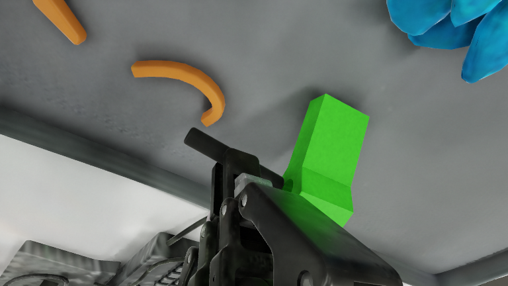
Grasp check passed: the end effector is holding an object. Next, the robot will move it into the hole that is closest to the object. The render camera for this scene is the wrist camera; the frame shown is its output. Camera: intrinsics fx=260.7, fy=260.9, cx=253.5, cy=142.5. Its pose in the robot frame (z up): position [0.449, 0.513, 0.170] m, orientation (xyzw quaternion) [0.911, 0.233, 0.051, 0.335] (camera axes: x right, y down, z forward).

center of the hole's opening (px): (287, 189)
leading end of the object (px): (280, 186)
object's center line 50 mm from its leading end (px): (213, 148)
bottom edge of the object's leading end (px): (276, 194)
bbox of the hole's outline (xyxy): [281, 178, 293, 199]
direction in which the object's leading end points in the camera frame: [0.85, 0.49, 0.20]
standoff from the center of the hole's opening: 2.3 mm
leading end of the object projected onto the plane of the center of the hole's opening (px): (283, 187)
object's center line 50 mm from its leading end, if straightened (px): (209, 157)

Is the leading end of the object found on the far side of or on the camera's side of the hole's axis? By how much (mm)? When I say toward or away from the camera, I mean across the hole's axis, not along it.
far side, 6.5 mm

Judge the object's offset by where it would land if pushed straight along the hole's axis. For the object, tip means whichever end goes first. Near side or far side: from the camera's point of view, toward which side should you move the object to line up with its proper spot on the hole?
Near side

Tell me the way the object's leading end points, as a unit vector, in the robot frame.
[0.99, -0.05, 0.11]

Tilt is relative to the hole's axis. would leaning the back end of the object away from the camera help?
no

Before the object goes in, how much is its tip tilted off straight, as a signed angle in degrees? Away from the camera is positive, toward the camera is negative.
-2°

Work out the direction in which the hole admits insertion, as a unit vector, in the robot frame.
[1.00, 0.00, 0.00]

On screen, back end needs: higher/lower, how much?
Lower, 7°

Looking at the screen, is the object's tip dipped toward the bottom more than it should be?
Yes

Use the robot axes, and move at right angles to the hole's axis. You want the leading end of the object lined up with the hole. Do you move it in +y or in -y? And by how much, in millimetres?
+y, 4.4 mm
